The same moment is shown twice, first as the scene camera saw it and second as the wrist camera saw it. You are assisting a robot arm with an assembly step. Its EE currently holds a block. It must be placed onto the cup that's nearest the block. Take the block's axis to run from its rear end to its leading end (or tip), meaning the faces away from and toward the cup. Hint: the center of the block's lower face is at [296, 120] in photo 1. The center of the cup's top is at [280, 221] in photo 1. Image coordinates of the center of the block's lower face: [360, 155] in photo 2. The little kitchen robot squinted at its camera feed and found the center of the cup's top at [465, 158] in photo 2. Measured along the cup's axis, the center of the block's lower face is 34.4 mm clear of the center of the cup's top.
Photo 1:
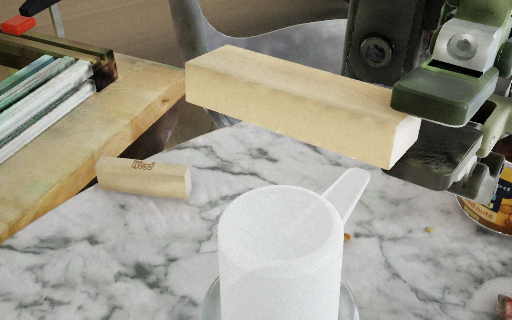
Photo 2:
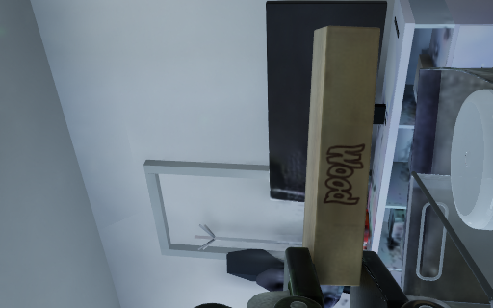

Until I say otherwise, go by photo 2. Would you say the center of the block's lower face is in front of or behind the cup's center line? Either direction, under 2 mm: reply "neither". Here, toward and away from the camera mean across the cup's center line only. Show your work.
Photo 2: leading end at [360, 155], cup at [465, 158]
Photo 1: leading end at [296, 120], cup at [280, 221]
Let g be the gap along the axis, d the offset away from photo 2's camera, and s the offset downward in photo 2
s ≈ 0.4 mm
In photo 2 it looks 29.6 mm out along the axis: 0.96 g + 0.26 d = 29.6
In photo 1 it looks 33.3 mm out along the axis: 0.72 g - 0.65 d - 0.24 s = 33.3
Solving: g = 34.4 mm, d = -13.2 mm
So: in front

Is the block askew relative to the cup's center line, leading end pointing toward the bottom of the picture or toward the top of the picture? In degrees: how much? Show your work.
Leading end at [360, 155]
10 mm back along its center line: [327, 154]
If it were straight, that would be at [326, 153]
The difference has a component of 0.5 px toward the bottom of the picture
At about 3.28 px/mm, that's 0.5 / 3.28 = 0.2 mm
Its rear end leans asin(0.2 / 10) = 1° that way, so its leading end points toward the top of the picture
So: up, 1°

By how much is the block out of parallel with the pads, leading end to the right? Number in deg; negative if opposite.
+89

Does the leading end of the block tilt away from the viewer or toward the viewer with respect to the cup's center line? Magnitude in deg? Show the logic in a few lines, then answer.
If it were straight, the block would be seen about 85° from end-on
It's seen about 76° from end-on
Its rear end leans 85 - 76 = 9° toward the viewer, so its leading end points away from the viewer
So: away, 9°
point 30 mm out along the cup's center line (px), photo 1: [281, 153]
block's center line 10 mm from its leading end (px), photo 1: [299, 92]
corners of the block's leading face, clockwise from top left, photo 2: [359, 31], [381, 27], [360, 287], [343, 255]
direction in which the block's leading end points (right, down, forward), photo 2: [1.00, 0.03, 0.03]
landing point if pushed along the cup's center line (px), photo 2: [478, 160]
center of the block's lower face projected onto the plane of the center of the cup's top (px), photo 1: [294, 197]

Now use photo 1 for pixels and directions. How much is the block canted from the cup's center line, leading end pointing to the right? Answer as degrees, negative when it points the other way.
-4

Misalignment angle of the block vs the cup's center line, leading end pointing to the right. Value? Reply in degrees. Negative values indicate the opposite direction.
-4

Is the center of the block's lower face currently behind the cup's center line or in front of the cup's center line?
behind

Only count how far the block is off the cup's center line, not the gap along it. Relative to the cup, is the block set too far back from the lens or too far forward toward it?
Too far back from the lens, 12.5 mm.
